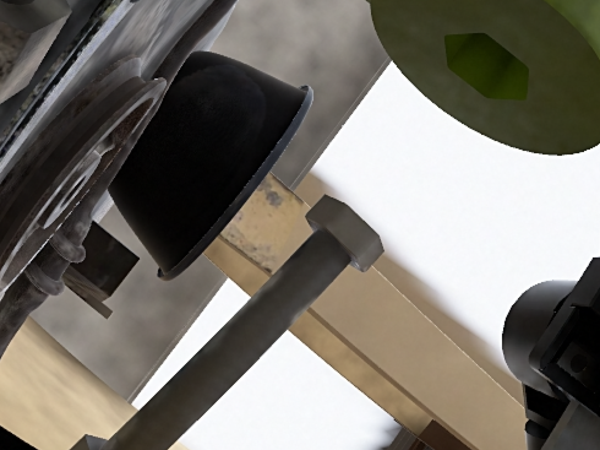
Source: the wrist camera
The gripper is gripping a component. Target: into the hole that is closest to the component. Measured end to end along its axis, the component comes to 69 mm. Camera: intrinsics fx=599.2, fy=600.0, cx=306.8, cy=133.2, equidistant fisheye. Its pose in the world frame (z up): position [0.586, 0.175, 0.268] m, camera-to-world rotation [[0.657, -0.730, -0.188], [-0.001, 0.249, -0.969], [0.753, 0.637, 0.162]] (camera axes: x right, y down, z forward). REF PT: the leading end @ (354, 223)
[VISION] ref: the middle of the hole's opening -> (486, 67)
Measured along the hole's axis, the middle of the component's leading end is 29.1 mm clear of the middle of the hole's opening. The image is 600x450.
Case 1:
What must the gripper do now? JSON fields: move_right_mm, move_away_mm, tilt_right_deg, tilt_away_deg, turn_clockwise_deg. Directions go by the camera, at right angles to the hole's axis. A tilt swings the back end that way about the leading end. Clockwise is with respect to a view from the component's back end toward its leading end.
{"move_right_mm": 3.1, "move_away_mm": -2.1, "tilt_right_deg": 7, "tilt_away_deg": 0, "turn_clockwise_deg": 0}
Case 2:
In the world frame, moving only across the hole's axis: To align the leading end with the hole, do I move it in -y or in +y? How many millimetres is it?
3 mm +y
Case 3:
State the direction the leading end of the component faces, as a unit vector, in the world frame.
[0.89, -0.43, 0.12]
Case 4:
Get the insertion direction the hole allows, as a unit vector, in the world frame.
[0.88, -0.47, 0.00]
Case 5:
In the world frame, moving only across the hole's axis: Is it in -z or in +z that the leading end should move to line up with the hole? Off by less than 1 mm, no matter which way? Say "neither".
+z
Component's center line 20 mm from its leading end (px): (248, 335)
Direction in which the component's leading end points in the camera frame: [0.68, -0.68, 0.27]
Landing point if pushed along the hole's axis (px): (464, 62)
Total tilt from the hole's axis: 7°
